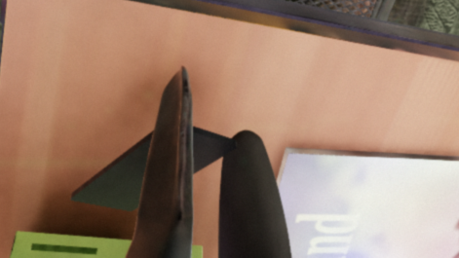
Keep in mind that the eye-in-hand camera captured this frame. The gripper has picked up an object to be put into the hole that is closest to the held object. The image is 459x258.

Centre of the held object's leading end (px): (101, 203)
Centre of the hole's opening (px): (64, 249)
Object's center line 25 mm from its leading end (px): (134, 181)
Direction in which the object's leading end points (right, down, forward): [-0.63, 0.51, 0.59]
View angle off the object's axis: 31 degrees
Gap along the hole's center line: 36.2 mm
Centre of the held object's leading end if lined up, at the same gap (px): (76, 218)
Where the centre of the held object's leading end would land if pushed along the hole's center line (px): (87, 235)

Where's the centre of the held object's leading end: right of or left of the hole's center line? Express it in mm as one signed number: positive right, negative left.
6.8

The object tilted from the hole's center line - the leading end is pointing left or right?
Left

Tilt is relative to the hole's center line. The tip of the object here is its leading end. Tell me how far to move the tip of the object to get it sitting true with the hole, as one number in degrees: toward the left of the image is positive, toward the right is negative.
-17°

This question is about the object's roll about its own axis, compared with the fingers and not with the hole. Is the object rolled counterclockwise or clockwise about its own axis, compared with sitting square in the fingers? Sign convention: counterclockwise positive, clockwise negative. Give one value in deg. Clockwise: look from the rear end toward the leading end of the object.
1

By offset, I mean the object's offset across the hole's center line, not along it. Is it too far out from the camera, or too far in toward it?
Too far out from the camera, 8.0 mm.

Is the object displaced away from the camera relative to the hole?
Yes

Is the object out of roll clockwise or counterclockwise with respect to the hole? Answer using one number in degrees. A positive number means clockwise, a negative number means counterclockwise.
-2
